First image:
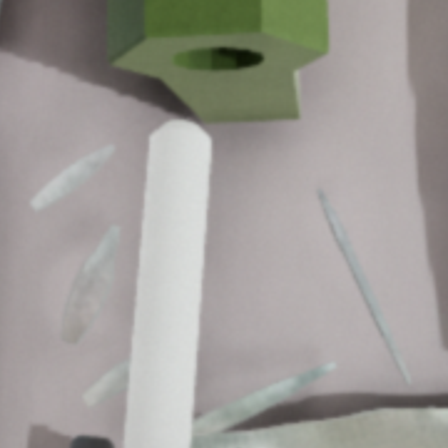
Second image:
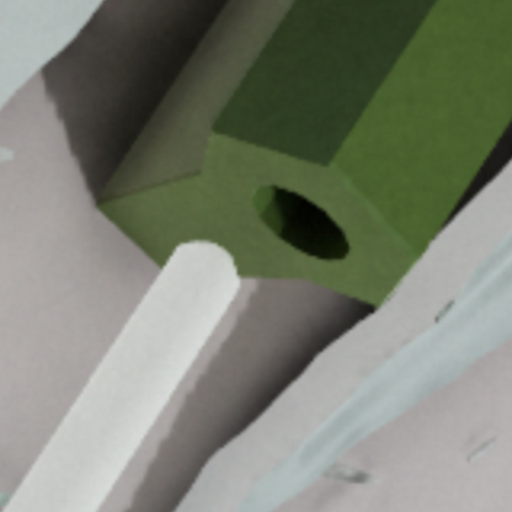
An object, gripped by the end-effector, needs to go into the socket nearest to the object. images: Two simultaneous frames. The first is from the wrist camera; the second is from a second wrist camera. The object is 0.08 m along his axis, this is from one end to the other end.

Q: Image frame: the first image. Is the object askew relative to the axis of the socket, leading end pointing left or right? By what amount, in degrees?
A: 5 degrees right
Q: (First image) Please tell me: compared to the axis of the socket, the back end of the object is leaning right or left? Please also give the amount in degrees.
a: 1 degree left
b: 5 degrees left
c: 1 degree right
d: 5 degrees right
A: b
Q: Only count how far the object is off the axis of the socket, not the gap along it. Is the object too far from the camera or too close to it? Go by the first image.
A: Too far from the camera, by 2.6 mm.
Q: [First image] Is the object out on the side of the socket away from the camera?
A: Yes
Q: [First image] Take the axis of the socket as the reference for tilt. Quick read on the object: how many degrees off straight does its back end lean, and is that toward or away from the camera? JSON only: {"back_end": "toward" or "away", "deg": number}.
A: {"back_end": "toward", "deg": 8}
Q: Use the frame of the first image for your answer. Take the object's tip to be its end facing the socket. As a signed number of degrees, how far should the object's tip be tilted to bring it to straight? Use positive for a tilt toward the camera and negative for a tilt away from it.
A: +8°
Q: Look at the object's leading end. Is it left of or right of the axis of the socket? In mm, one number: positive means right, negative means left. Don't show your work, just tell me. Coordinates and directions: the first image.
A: -4.1
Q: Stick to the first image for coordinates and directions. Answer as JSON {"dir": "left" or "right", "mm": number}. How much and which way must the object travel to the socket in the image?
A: {"dir": "right", "mm": 4.1}
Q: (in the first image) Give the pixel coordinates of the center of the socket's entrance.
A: (217, 59)
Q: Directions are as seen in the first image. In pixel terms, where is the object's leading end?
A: (182, 126)
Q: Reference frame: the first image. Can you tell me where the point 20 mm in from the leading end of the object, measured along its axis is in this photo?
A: (168, 298)
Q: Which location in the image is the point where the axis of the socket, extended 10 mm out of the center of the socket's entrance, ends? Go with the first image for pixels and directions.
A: (219, 146)
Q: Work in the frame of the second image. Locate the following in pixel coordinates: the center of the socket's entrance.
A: (299, 224)
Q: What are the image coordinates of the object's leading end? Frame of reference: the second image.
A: (215, 257)
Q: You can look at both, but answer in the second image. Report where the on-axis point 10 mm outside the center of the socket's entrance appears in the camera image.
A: (241, 312)
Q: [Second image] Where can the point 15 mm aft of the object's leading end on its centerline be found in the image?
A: (133, 384)
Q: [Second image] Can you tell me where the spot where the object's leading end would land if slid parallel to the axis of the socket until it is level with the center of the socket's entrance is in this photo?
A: (257, 193)
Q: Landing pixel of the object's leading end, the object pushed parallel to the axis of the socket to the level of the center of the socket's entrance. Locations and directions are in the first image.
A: (181, 65)
